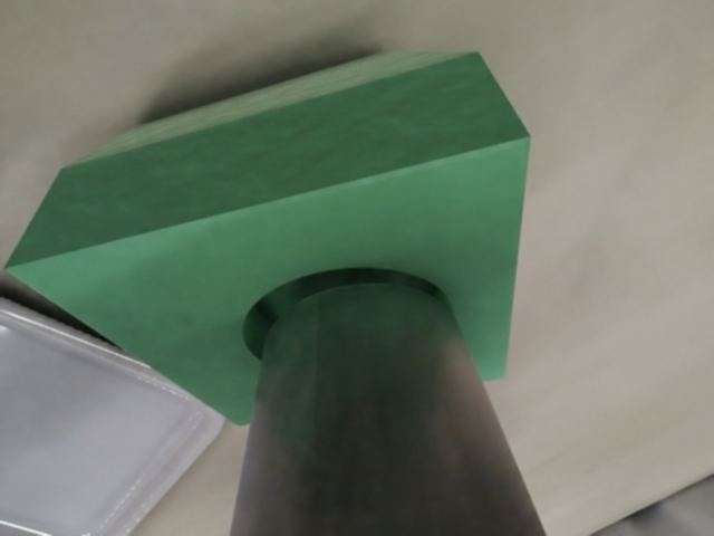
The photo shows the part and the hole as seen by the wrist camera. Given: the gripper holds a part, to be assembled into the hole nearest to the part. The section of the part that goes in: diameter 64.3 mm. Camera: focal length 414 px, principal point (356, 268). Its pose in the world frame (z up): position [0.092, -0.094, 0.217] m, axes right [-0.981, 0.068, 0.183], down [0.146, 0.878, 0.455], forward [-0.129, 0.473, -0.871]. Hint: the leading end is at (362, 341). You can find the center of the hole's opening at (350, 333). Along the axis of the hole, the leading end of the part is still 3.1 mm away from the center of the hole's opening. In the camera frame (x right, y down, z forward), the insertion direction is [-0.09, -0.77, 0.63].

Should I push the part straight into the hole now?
Not yet. Tilt the part's back end 4° away from the viewer, pivoting on its leading end. Shift the part 4 mm to the left. Then guide it straight in.

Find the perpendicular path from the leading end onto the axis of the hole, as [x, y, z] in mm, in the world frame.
[3.7, 0.0, -0.4]

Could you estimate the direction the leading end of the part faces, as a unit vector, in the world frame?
[-0.11, -0.33, -0.94]

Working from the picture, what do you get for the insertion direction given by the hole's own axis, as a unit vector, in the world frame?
[-0.10, -0.39, -0.92]
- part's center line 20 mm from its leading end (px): (368, 399)
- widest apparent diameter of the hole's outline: 212 px
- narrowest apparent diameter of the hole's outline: 109 px
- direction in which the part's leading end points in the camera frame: [-0.08, -0.73, 0.68]
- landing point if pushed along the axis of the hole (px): (361, 332)
